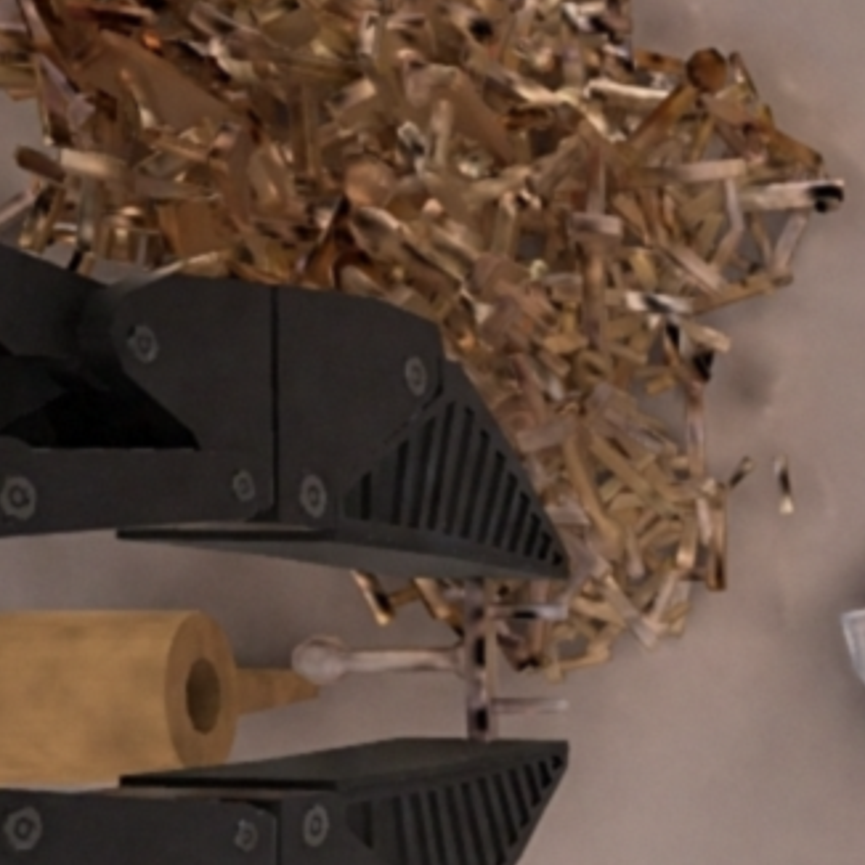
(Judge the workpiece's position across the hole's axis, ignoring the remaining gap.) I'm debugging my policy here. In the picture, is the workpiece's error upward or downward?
Upward

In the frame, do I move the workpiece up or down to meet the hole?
down

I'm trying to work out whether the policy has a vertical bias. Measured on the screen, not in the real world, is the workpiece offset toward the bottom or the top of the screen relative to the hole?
Top

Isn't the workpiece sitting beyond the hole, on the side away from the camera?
Yes

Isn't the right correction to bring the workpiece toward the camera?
Yes

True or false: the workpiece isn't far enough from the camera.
False
